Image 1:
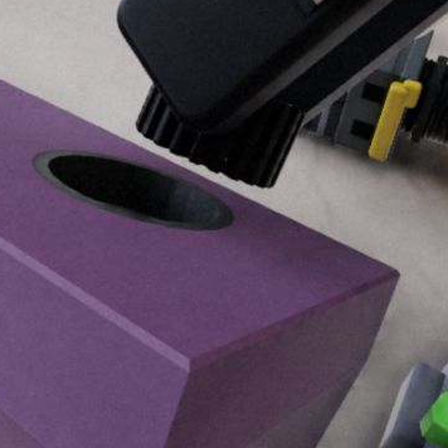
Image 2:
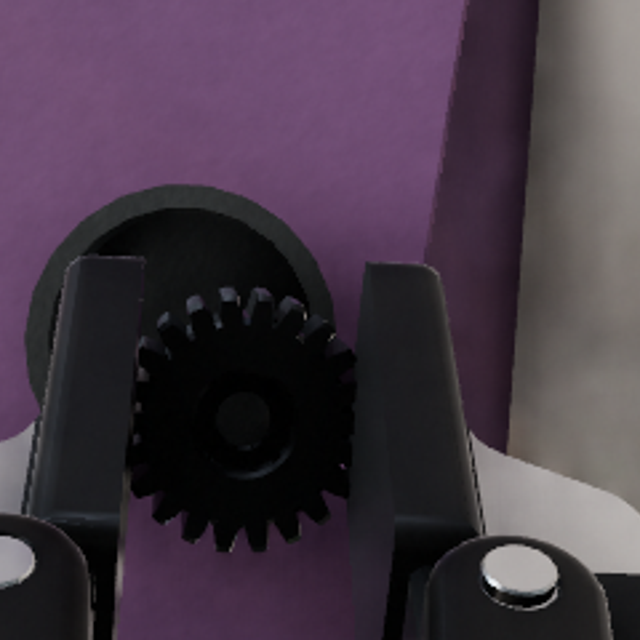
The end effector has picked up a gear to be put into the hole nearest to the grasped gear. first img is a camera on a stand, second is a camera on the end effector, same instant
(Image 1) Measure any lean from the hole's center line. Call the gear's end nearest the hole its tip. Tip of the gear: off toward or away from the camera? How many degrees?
Toward, 4°

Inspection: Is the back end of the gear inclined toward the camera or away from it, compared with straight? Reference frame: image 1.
The back end is inclined 4° away from the camera.

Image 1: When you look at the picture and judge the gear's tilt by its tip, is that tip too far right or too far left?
The tip is too far left.

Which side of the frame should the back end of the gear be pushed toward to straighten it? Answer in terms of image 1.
Left

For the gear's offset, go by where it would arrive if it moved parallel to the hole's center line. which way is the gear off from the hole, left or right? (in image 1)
right

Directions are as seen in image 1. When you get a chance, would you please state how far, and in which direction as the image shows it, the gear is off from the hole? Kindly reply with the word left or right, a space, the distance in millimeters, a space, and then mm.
right 7.9 mm

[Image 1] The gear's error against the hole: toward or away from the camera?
Away

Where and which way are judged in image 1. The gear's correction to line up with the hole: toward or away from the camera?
Toward

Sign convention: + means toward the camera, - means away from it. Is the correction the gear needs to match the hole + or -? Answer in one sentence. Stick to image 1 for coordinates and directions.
The correction is +.
